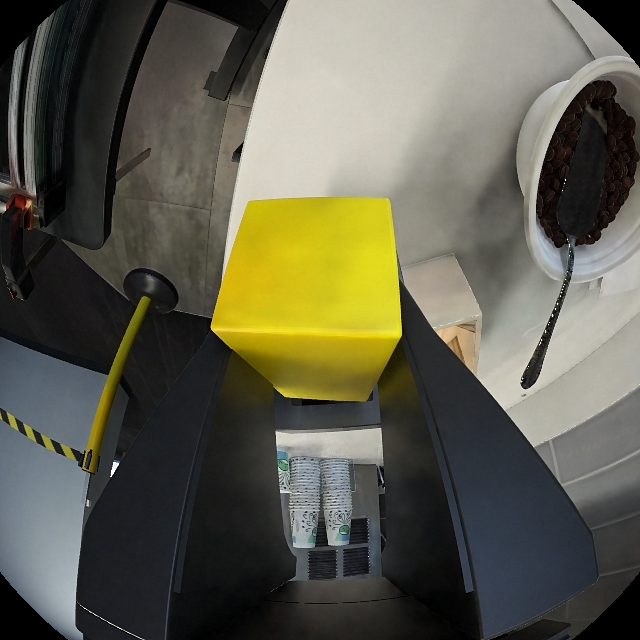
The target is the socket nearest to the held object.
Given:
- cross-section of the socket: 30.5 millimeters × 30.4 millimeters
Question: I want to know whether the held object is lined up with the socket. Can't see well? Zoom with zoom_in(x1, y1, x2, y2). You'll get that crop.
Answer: zoom_in(190, 240, 430, 480)
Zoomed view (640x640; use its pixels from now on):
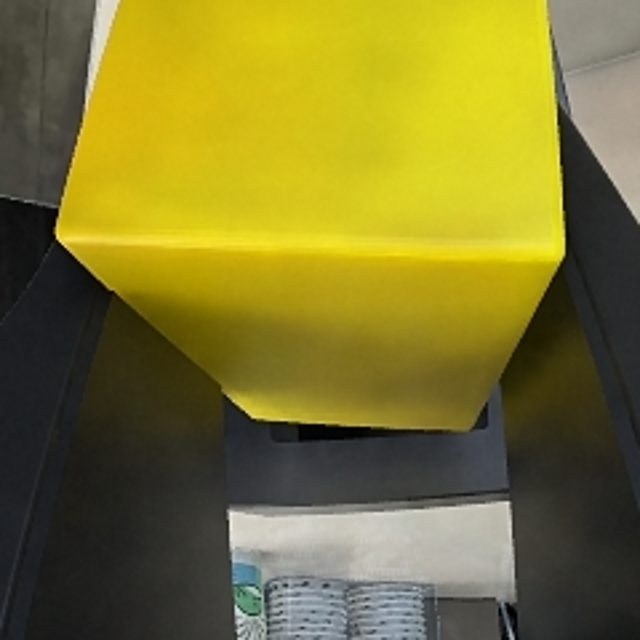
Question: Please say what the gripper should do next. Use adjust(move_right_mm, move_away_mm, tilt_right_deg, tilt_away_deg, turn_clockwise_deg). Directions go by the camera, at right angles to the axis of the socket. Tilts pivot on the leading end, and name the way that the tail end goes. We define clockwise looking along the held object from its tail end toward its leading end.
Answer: adjust(0.5, 0.2, 0, -1, -7)
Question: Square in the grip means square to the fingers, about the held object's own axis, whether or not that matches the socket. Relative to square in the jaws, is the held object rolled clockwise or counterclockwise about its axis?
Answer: Clockwise
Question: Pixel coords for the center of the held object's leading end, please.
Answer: (367,320)
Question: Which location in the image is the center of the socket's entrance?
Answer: (373,332)
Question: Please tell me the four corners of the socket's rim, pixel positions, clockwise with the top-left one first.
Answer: (267,243), (467,227), (489,428), (270,443)
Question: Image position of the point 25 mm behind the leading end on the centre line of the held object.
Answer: (353,250)
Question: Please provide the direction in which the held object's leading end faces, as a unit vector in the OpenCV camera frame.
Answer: [0.09, 0.43, 0.90]
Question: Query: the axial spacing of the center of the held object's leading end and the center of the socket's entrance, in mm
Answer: 7.1
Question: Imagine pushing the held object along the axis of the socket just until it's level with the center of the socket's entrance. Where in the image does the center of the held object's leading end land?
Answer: (370,334)
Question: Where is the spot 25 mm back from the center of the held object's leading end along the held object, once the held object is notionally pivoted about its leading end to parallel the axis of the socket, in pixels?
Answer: (353,253)
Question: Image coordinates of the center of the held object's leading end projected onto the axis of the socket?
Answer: (370,319)
